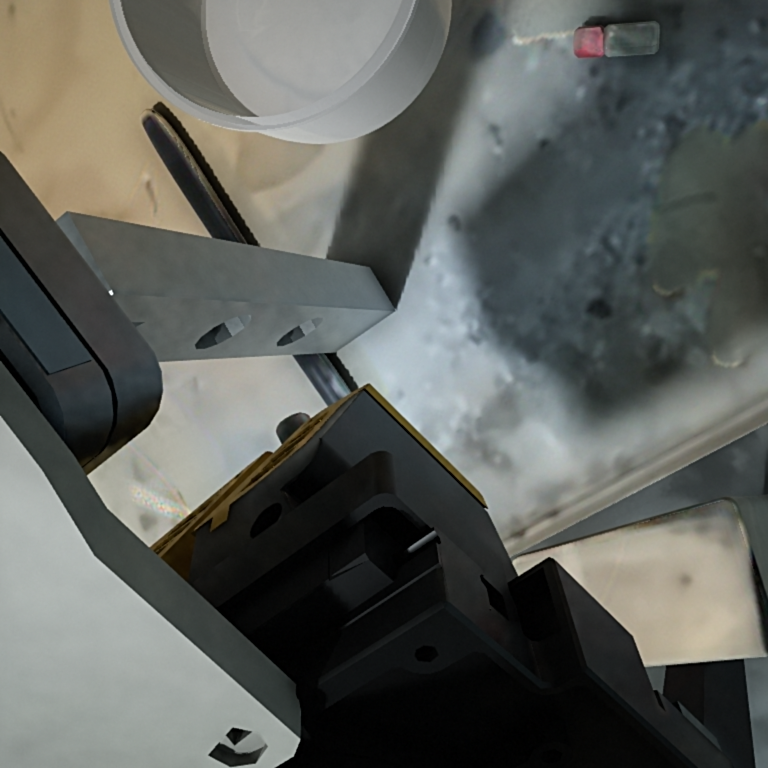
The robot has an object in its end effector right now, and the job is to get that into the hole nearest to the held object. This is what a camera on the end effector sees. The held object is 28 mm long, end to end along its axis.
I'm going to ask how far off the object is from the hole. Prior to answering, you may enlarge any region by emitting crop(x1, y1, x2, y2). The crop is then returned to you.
crop(140, 280, 380, 520)
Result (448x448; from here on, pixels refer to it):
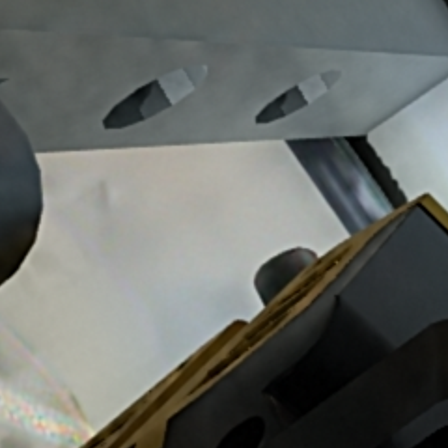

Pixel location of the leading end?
(281, 263)

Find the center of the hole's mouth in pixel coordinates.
(155, 97)

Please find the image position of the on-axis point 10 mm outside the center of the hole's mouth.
(196, 168)

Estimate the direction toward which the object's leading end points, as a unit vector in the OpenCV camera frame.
[-0.48, -0.82, 0.33]

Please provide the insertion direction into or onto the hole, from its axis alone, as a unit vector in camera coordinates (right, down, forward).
[-0.51, -0.85, 0.13]

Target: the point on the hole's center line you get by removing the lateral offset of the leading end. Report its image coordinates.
(259, 276)

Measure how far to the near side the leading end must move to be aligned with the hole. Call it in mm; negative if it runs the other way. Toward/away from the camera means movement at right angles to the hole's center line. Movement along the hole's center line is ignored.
-1

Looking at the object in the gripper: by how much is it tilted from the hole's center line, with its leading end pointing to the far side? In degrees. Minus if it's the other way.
+11
